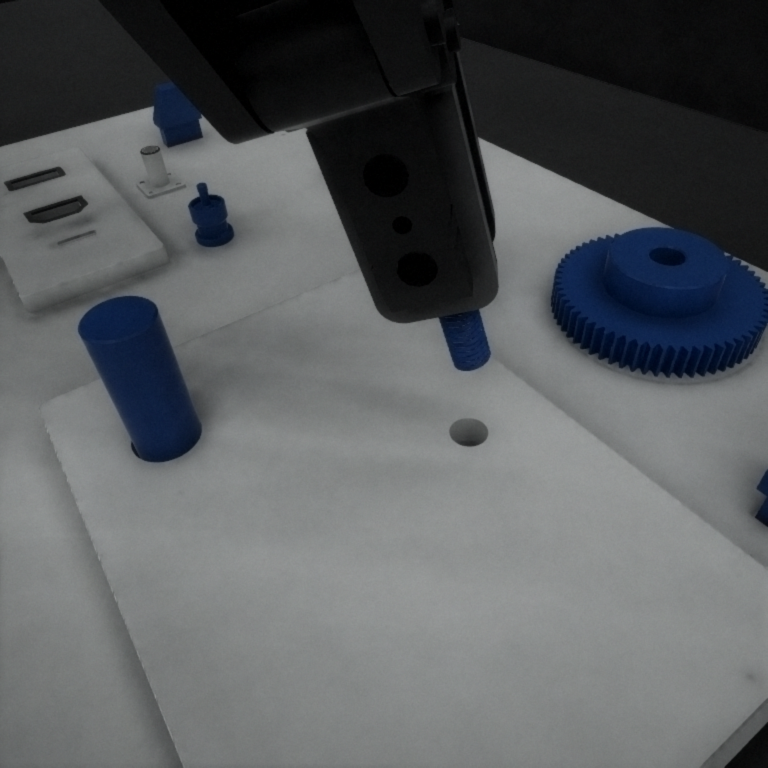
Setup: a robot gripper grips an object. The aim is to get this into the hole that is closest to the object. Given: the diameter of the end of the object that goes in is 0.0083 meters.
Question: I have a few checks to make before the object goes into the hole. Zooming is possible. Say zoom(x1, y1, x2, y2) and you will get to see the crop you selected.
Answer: zoom(360, 290, 560, 490)
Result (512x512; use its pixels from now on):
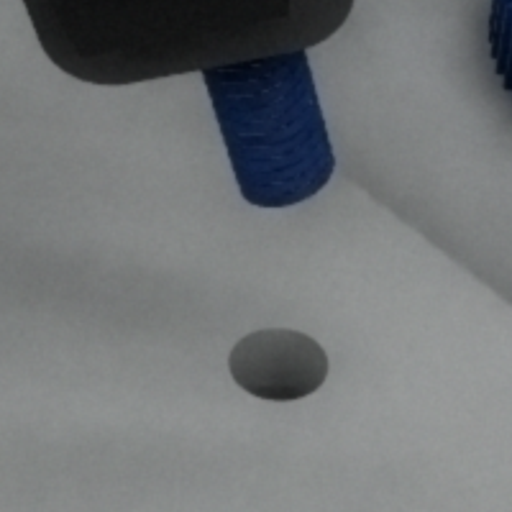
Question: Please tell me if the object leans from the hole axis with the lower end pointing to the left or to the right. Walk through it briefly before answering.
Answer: Lower end at [286, 174]
10 mm back along its center line: [257, 80]
If it were straight, that would be at [291, 79]
The difference has a component of 34.5 px to the left
At about 12.73 px/mm, that's 34.5 / 12.73 = 2.7 mm
Its tail end leans asin(2.7 / 10) = 16° that way, so its lower end points to the right
=> Right
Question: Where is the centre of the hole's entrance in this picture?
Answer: [278, 362]
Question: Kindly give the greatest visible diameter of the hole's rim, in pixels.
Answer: 98 px
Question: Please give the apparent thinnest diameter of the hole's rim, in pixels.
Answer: 71 px
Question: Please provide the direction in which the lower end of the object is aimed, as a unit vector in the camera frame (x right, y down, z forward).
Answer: [0.32, 0.72, 0.61]
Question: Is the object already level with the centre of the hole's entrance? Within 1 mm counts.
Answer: No
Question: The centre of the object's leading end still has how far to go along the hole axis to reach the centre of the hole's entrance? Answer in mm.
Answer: 23.1 mm
